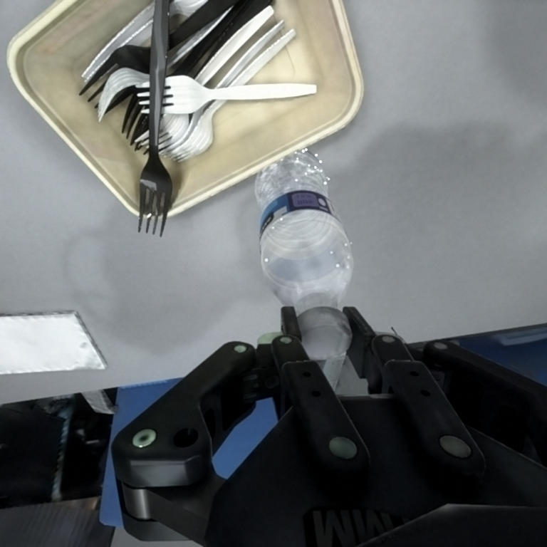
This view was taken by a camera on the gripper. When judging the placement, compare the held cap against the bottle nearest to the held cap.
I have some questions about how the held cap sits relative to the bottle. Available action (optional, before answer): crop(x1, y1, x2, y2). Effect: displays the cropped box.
crop(270, 270, 370, 370)
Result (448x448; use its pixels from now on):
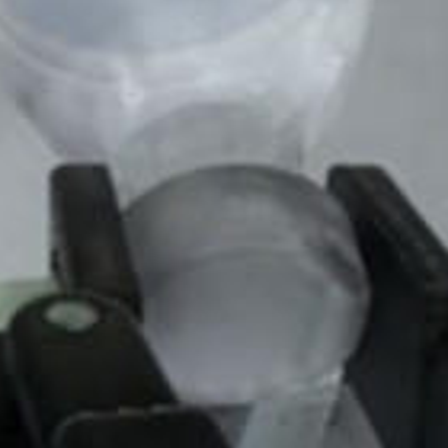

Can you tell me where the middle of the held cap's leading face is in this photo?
[224, 247]

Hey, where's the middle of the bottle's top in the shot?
[220, 225]

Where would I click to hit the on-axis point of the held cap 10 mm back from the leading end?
[237, 315]

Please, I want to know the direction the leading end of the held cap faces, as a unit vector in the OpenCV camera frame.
[-0.03, -0.64, 0.77]

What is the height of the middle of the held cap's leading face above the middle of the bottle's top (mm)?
5

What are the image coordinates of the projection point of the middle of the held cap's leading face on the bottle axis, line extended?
[227, 257]

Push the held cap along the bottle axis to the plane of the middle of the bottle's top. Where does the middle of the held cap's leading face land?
[217, 214]

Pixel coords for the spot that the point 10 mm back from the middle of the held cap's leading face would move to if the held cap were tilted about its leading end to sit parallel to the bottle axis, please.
[238, 316]

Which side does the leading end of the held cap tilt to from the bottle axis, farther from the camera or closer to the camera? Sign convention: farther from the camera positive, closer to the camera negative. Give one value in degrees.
1

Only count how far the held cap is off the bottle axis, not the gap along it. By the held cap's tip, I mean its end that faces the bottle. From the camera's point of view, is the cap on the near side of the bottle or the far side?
The near side.

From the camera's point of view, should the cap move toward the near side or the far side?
Toward the far side.
